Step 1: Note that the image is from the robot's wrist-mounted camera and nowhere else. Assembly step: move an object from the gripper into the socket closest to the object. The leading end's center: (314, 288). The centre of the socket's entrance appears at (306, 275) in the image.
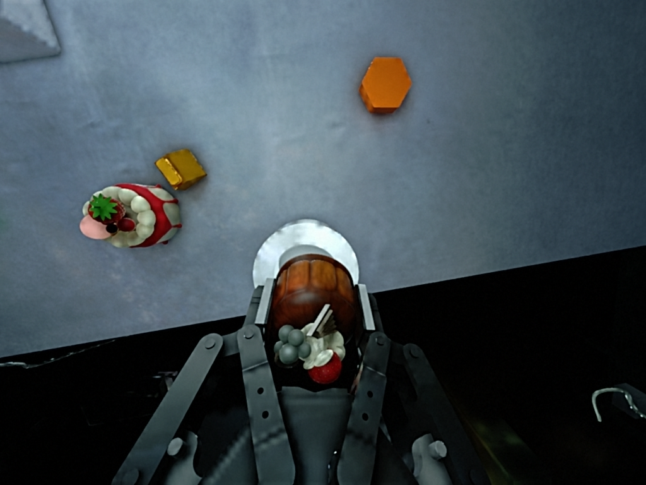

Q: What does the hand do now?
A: Tilt the object's back end 3 degrees right and 12 degrees toward the camera, pivoting on its leading end. Shift the object 6.5 mm left and 5.5 mm away from the camera. Then push it straight in.
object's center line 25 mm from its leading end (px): (313, 308)
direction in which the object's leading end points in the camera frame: [-0.01, -0.38, 0.92]
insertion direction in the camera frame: [-0.07, -0.18, 0.98]
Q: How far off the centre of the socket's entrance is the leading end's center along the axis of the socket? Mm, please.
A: Hard to tell at this size: about 33 to 57 mm. A closer look would help.
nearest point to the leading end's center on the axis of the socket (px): (306, 294)
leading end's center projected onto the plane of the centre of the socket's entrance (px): (312, 270)
